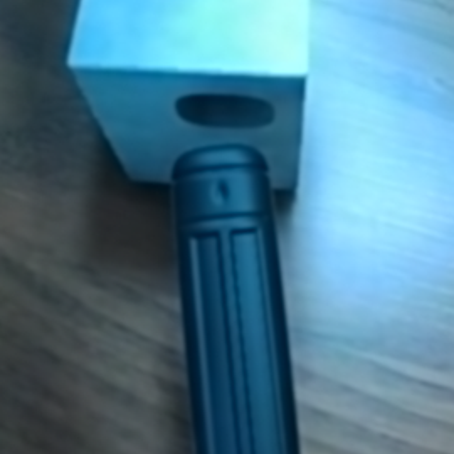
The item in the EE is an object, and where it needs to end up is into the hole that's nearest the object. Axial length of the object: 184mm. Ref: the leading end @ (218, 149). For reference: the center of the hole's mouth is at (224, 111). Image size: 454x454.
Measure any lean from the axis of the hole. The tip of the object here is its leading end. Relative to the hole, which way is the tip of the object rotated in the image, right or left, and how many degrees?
Left, 9.8 degrees
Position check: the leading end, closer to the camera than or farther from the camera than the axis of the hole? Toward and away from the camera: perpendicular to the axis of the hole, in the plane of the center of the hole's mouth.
closer
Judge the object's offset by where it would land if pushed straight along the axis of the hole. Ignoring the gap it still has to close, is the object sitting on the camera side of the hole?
Yes
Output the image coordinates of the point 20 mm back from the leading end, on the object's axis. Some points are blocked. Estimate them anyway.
(229, 268)
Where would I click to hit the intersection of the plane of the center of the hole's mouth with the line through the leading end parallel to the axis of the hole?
(223, 84)
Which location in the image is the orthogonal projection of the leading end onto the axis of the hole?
(219, 173)
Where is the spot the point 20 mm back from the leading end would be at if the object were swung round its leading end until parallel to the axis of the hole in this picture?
(207, 268)
